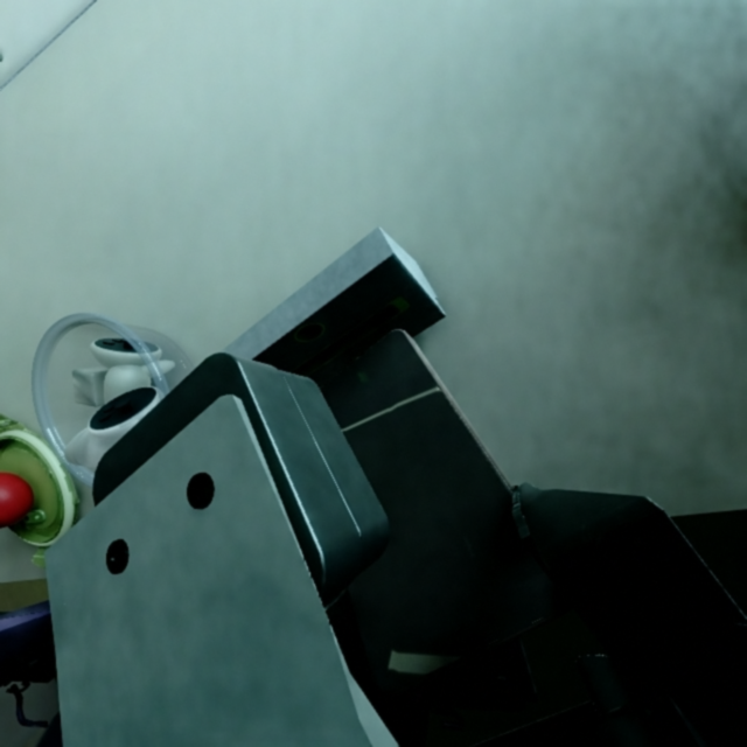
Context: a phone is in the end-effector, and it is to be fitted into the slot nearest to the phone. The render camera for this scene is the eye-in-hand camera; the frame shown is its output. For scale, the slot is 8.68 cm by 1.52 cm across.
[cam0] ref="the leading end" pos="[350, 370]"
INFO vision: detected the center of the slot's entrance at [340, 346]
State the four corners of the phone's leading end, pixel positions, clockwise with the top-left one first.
[300, 402], [393, 326], [403, 336], [313, 408]

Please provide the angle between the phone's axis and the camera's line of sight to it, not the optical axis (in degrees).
48

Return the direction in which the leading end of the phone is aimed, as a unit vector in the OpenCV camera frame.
[-0.35, -0.69, 0.63]

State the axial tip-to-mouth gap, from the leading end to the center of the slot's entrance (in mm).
18

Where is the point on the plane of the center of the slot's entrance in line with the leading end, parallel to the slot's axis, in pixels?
[340, 345]

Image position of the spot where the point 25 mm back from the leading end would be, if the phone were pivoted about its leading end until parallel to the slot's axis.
[366, 406]

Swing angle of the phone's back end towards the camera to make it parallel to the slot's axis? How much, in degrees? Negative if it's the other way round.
-19

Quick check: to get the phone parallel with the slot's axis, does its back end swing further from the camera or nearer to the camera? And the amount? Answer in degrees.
19° further

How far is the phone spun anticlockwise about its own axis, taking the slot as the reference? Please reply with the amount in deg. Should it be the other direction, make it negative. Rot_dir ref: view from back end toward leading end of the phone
-1
